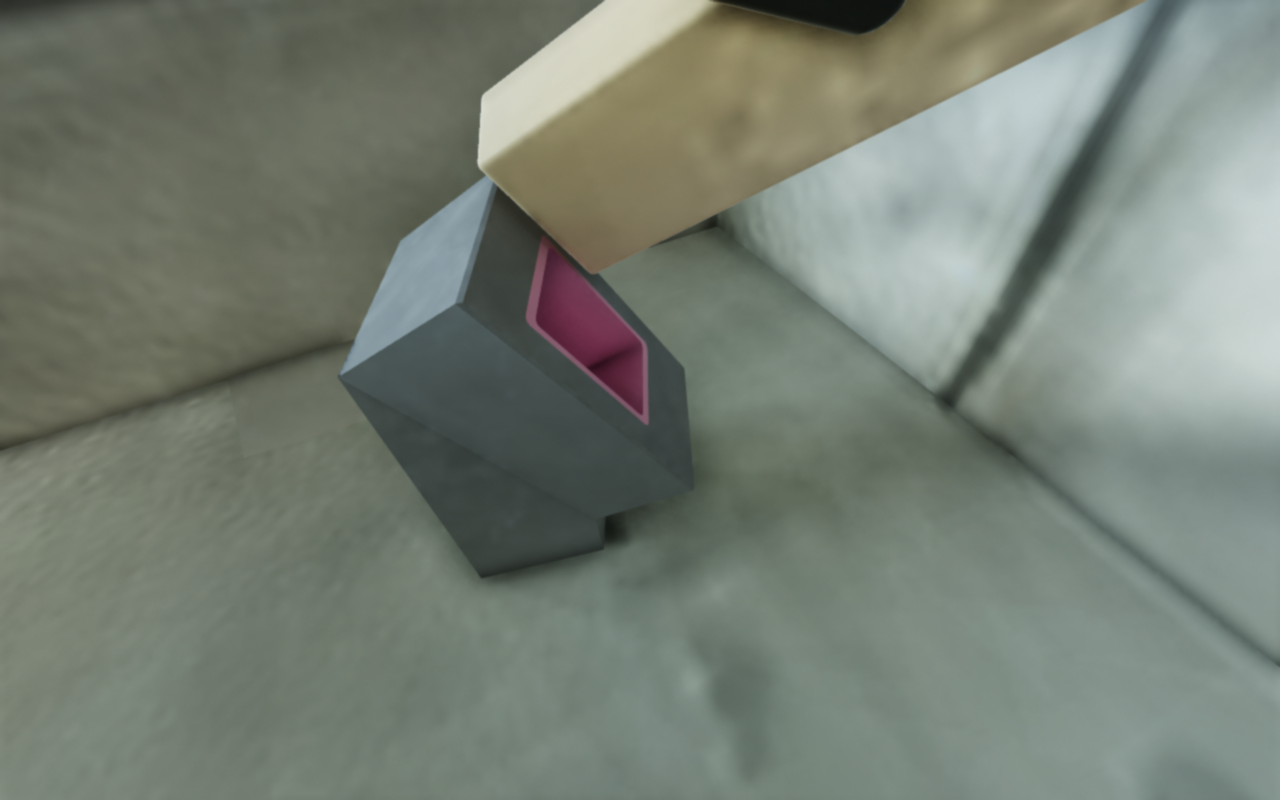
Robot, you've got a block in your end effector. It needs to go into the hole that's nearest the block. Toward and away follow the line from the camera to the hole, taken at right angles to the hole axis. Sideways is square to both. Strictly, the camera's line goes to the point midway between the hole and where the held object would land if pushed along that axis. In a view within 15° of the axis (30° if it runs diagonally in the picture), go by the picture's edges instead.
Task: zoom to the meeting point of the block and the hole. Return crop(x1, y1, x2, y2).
crop(200, 0, 830, 630)
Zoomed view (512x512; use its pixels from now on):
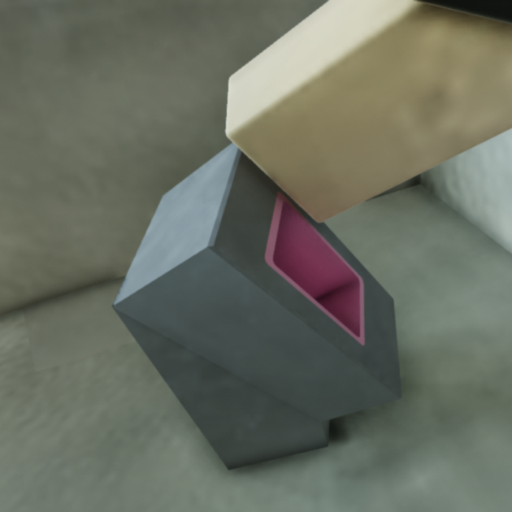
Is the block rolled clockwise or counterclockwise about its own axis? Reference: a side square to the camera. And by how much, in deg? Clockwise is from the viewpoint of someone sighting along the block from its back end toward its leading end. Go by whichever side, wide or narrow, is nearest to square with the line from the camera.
Counterclockwise, 32°
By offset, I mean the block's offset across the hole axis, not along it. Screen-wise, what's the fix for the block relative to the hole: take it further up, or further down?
Take it further down on the screen.
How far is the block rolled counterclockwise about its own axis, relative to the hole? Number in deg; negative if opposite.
+11
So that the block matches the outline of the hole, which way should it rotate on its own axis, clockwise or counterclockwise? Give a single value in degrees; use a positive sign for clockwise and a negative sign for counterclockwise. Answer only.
+11
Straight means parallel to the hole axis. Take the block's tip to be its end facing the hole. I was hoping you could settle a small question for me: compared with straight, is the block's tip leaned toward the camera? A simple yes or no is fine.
Yes
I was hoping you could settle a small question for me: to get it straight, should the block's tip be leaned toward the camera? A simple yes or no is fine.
No
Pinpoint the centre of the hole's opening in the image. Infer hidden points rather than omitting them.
(323, 272)
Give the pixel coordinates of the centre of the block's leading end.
(276, 157)
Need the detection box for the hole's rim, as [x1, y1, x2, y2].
[272, 198, 360, 339]
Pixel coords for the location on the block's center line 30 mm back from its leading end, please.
(428, 59)
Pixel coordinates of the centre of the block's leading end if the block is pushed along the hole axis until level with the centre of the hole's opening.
(266, 164)
